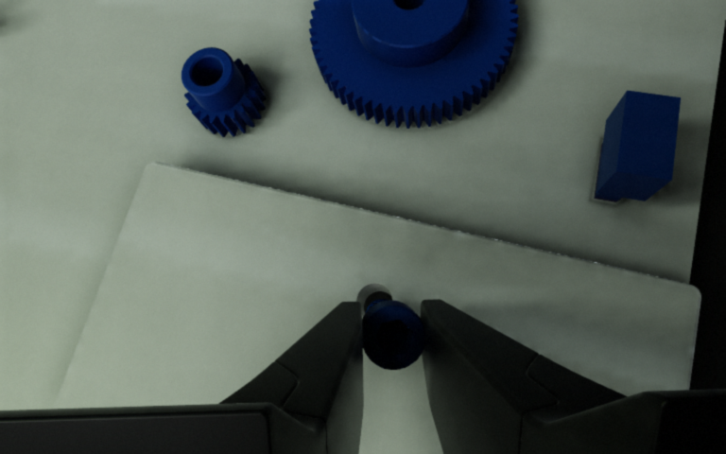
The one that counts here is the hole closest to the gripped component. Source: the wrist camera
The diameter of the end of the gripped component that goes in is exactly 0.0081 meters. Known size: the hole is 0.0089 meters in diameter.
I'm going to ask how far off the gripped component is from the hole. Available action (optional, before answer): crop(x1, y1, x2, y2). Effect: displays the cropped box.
crop(320, 260, 450, 390)
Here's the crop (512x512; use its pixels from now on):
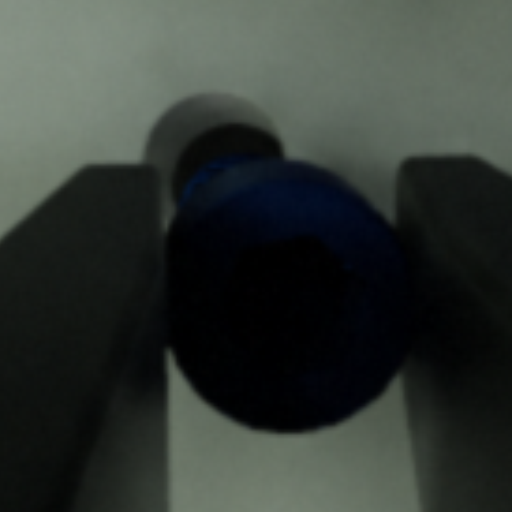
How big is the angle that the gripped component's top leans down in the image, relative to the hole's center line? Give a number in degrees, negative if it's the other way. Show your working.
Lower end at [241, 216]
20 mm back along its center line: [274, 275]
If it were straight, that would be at [206, 181]
The difference has a component of 93.9 px down in the image
At about 18.96 px/mm, that's 93.9 / 18.96 = 5.0 mm
Its top leans asin(5.0 / 20) = 14° that way, so its lower end points up in the image
=> +14
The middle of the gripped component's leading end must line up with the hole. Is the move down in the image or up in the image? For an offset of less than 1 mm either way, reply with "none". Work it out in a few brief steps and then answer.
Lower end at [241, 216], hole at [214, 162]
Gap along the axis ≈ 2.5 mm
Pushed straight in, it lands at [244, 220]
Its miss has a component of 58.1 px down in the image
Scale that way ≈ 15.71 px/mm
Offset = 58.1 / 15.71 = 3.7 mm
=> up
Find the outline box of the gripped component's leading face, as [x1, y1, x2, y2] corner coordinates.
[176, 152, 305, 281]
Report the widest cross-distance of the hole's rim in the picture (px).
141 px
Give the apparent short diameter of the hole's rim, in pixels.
138 px
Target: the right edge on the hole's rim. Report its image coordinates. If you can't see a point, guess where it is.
[284, 161]
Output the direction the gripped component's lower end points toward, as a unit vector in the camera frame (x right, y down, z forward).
[-0.05, 0.01, 1.00]
